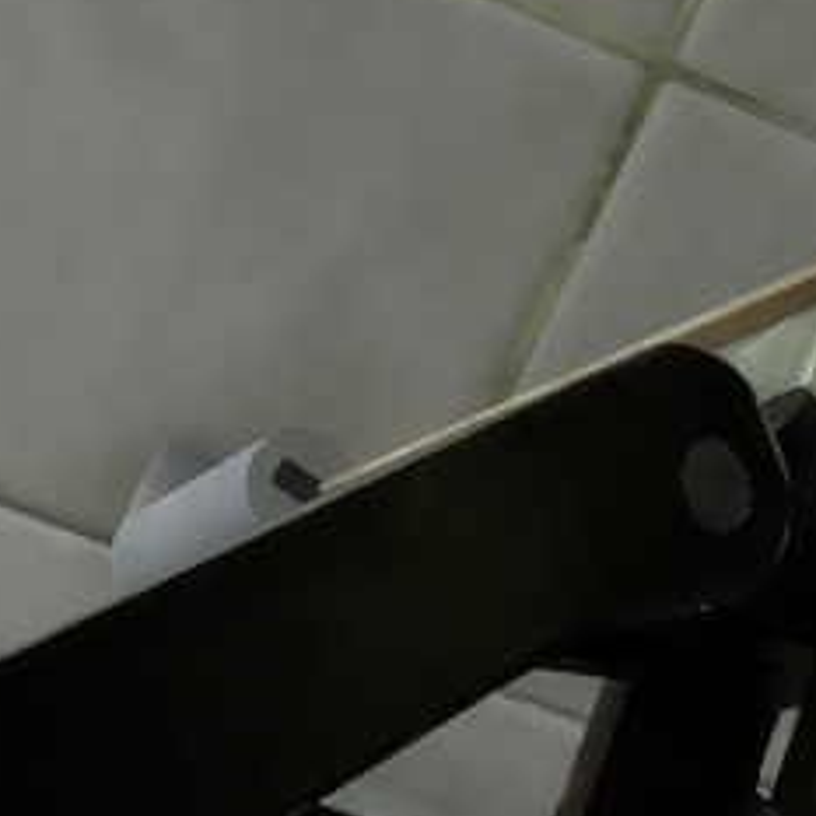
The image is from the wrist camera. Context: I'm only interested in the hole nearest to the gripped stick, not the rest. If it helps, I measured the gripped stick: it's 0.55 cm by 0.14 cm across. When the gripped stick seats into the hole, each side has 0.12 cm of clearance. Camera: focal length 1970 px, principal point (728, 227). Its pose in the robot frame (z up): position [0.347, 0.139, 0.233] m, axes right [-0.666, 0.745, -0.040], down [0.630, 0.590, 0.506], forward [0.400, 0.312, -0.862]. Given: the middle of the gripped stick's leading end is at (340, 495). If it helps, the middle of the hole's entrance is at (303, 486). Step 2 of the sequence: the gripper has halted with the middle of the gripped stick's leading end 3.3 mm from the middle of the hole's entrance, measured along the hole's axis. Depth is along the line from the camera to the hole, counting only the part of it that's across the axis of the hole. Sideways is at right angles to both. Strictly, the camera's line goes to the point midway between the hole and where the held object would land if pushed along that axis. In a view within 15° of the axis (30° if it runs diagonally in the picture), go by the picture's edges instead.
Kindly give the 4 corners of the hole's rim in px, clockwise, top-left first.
(284, 455), (337, 491), (322, 517), (268, 481)
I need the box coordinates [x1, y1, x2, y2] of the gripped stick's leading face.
[319, 482, 361, 508]
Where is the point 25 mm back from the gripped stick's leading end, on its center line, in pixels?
(446, 449)
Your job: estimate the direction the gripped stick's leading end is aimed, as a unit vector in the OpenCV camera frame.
[-0.62, 0.30, 0.72]
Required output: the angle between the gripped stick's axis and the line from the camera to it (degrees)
30.3
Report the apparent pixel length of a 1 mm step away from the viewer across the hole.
7.6
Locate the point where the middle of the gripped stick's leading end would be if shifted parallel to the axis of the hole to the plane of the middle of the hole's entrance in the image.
(329, 501)
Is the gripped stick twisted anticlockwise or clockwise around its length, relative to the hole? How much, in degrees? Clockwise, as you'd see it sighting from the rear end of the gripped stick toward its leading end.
14.0 deg anticlockwise
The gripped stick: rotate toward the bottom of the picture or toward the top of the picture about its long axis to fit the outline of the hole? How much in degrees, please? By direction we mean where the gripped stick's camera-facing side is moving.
14.0 deg up
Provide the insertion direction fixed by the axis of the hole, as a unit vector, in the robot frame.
[0.88, 0.00, -0.48]
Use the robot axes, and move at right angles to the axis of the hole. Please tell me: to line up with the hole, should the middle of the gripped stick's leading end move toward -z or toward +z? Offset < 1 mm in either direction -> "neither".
neither
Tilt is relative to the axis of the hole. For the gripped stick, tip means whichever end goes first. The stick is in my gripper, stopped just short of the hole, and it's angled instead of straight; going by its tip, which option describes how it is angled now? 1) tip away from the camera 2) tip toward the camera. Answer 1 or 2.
2
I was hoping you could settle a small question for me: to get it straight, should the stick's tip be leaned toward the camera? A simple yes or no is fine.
No
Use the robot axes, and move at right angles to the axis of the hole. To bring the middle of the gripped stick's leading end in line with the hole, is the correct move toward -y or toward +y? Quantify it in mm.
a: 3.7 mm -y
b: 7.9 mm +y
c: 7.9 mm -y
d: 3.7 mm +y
a
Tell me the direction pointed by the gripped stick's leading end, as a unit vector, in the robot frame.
[0.89, -0.06, -0.45]
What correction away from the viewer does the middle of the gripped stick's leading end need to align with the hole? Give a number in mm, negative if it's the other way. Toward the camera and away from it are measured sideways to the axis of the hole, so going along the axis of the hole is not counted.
-2.2
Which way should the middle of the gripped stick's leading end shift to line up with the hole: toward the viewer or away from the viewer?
Toward
